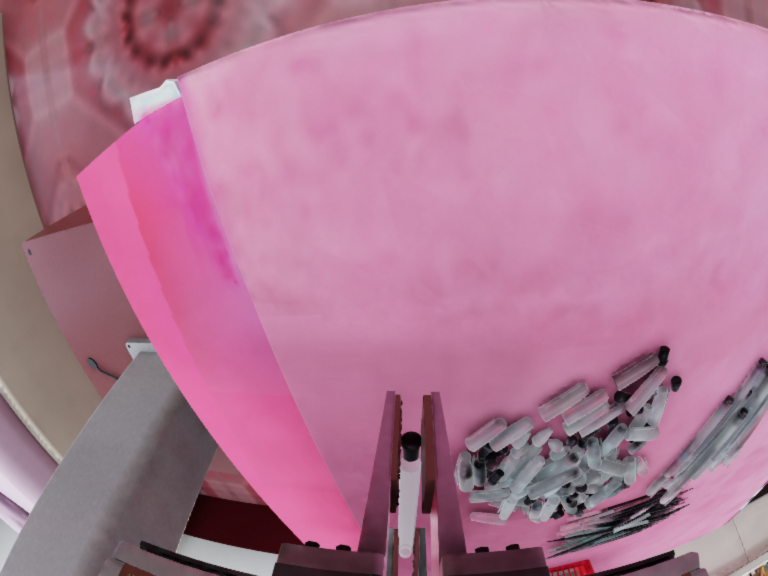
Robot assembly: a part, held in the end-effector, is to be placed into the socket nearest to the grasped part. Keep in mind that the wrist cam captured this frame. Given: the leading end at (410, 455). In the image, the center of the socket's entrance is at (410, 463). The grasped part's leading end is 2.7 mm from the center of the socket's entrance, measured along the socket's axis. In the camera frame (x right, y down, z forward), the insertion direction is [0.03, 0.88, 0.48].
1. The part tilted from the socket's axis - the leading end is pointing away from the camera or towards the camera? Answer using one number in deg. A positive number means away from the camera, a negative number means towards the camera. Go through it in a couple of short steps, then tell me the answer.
If it were straight, the part would be seen about 35° from end-on
It's seen about 39° from end-on
Its tail end leans 39 - 35 = 4° away from the camera, so its leading end points towards the camera
=> -4
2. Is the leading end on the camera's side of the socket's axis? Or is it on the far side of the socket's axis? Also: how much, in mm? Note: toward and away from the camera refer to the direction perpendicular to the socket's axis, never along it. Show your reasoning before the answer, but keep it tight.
Leading end at (410, 455), socket at (410, 463)
Gap along the axis ≈ 2.7 mm
Pushed straight in, it lands at (410, 459)
Its miss has a component of 4.7 px away from the camera
Scale that way ≈ 1.84 px/mm
Offset = 4.7 / 1.84 = 2.6 mm
=> far side, 2.6 mm
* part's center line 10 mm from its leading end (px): (411, 440)
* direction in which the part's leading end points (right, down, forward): [0.03, 0.91, 0.42]
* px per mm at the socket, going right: 2.3
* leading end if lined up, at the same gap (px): (410, 460)
